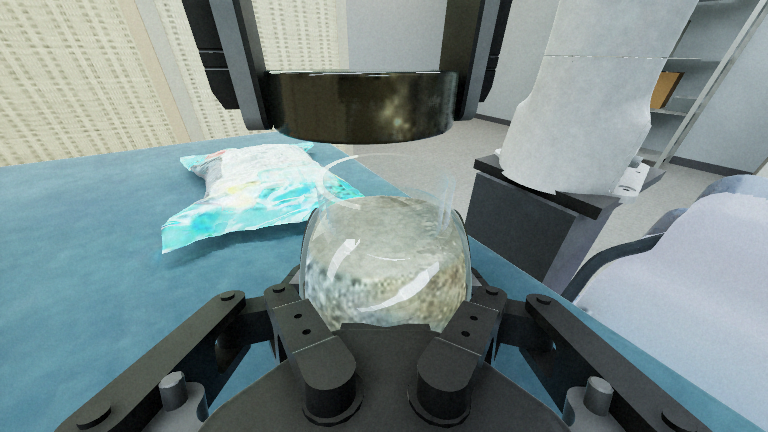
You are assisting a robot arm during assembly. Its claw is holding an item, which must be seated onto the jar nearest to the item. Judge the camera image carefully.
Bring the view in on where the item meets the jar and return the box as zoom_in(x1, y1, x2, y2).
zoom_in(200, 0, 530, 330)
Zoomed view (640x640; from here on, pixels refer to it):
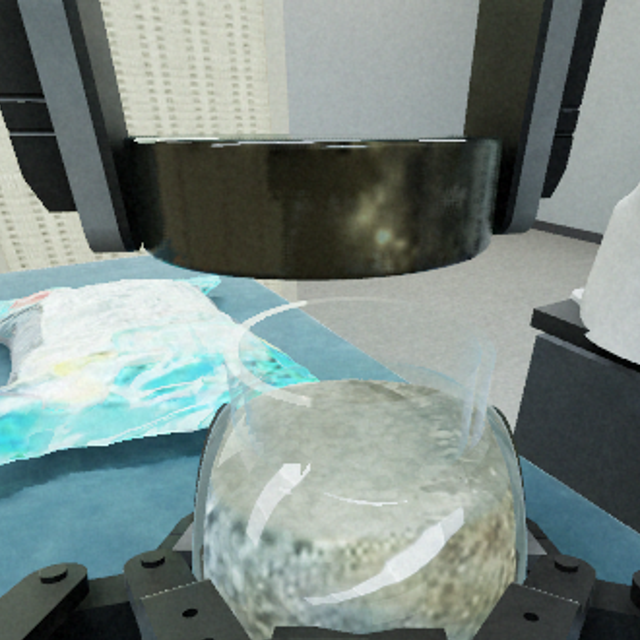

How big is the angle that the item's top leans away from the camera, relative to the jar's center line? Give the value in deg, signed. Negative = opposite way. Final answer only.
+2

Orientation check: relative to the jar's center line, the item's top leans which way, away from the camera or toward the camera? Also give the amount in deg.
Away, 2°

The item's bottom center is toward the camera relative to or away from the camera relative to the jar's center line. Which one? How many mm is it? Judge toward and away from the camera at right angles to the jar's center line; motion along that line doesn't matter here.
Toward, 1 mm
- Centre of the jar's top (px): (359, 340)
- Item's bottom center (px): (320, 237)
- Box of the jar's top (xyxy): [223, 296, 494, 412]
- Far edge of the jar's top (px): (356, 296)
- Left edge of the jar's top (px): (224, 340)
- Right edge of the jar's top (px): (492, 341)
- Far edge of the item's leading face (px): (325, 212)
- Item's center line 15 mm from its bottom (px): (317, 150)
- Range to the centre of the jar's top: 11.1 cm
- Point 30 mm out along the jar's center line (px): (362, 196)
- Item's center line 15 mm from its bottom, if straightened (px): (318, 150)
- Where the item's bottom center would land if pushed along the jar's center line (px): (323, 343)
